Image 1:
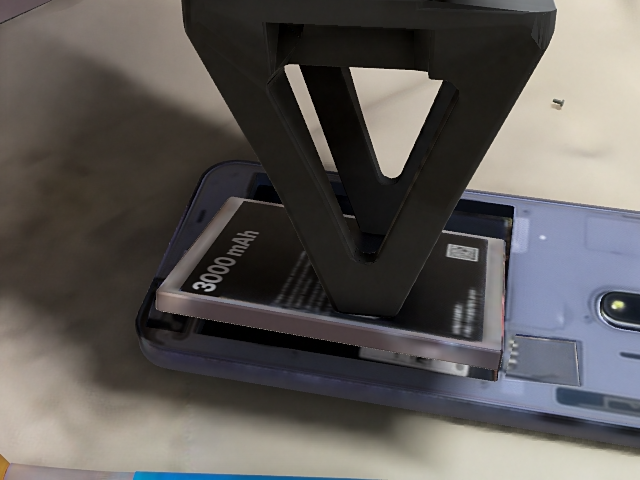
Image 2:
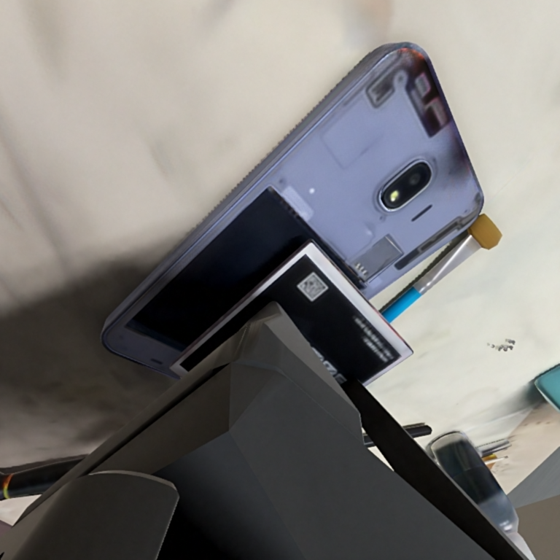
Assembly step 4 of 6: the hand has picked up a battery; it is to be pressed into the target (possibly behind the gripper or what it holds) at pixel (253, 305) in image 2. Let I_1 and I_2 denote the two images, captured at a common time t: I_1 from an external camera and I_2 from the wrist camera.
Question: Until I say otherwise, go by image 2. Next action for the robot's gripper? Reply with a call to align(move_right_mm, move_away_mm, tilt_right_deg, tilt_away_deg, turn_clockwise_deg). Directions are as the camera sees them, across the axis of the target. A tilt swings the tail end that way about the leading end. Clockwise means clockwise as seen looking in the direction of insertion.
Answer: align(-9.5, -18.0, 10, 19, 1)
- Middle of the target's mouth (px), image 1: x=364, y=265
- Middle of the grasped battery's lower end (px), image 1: x=345, y=280
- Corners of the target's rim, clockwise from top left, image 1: x=257, y=171, x=515, y=205, x=498, y=383, x=192, y=333
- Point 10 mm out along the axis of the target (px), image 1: x=365, y=240
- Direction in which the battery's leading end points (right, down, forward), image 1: [-0.09, 0.91, 0.41]
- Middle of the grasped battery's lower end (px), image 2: x=288, y=353
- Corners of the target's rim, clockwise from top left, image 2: x=123, y=325, x=270, y=183, x=368, y=287, x=243, y=380
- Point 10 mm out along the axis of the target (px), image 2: x=256, y=321
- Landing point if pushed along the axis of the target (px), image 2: x=281, y=328
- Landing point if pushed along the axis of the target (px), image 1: x=344, y=318
